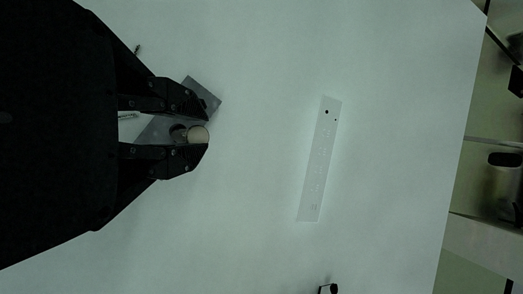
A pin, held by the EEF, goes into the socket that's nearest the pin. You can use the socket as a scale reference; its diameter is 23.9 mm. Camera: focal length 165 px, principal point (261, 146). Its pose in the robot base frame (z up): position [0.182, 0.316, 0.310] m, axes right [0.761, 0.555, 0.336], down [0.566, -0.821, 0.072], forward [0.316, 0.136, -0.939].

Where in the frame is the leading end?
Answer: (178, 136)
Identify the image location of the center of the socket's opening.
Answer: (178, 131)
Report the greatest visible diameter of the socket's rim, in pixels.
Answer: 19 px
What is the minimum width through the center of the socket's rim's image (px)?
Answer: 17 px
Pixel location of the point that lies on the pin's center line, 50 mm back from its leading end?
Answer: (193, 136)
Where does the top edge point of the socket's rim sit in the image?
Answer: (178, 123)
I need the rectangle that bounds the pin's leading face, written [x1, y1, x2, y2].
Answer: [170, 129, 186, 143]
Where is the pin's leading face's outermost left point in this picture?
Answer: (171, 136)
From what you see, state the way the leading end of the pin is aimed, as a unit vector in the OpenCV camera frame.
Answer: [-0.70, -0.06, 0.71]
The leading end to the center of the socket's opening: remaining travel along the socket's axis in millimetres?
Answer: Hard to tell when looking along the axis: probably 5 to 32 mm. A look from the side would help.
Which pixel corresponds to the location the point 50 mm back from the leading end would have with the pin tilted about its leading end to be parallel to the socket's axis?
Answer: (172, 136)
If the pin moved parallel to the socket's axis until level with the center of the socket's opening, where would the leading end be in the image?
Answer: (179, 136)
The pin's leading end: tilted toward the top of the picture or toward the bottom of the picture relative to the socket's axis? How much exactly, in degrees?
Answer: up, 0.5°
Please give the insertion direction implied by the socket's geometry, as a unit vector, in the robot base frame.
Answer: [0.00, 0.00, -1.00]
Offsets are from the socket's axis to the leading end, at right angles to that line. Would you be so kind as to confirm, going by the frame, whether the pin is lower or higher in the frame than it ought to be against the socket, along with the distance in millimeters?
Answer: Lower, 5.9 mm
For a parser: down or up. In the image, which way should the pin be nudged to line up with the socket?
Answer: up
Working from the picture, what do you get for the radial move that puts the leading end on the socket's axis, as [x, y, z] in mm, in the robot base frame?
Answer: [-4.6, 3.9, 0.0]
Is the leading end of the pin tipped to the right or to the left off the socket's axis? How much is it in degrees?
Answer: left, 24.7°
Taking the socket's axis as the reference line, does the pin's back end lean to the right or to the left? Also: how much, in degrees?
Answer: right, 24.7°
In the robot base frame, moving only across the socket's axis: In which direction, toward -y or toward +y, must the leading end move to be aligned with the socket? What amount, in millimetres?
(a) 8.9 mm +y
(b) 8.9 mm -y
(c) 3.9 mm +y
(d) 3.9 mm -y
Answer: c
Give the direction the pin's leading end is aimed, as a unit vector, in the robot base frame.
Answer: [-0.34, -0.24, -0.91]
